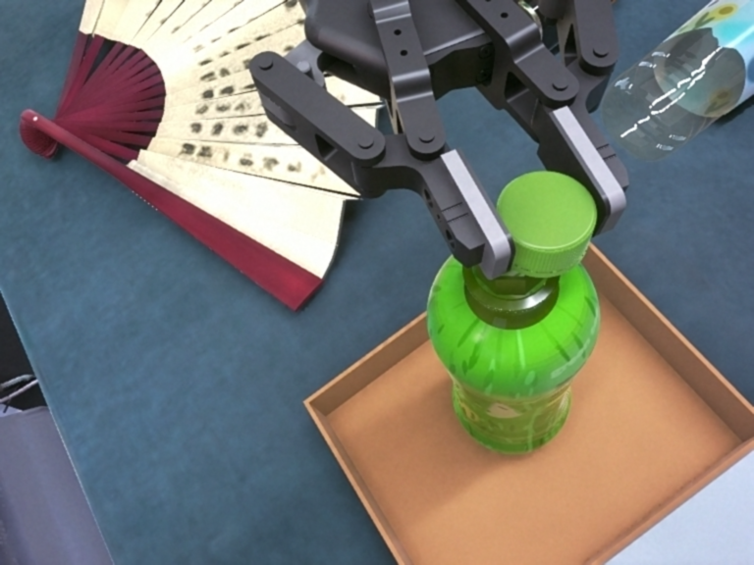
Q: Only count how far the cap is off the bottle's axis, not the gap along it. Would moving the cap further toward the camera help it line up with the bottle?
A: Yes

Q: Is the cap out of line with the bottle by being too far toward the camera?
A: No

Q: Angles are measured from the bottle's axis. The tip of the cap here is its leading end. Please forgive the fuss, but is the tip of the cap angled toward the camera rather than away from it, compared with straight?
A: Yes

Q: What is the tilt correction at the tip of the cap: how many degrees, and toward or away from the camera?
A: 3° away from the camera

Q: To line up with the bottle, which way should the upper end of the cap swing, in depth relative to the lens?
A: Toward the lens

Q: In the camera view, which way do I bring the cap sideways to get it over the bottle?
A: To the left

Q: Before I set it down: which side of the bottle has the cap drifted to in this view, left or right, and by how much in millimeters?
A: Right, 8.9 millimeters

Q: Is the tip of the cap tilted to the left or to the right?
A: The tip is tilted to the left.
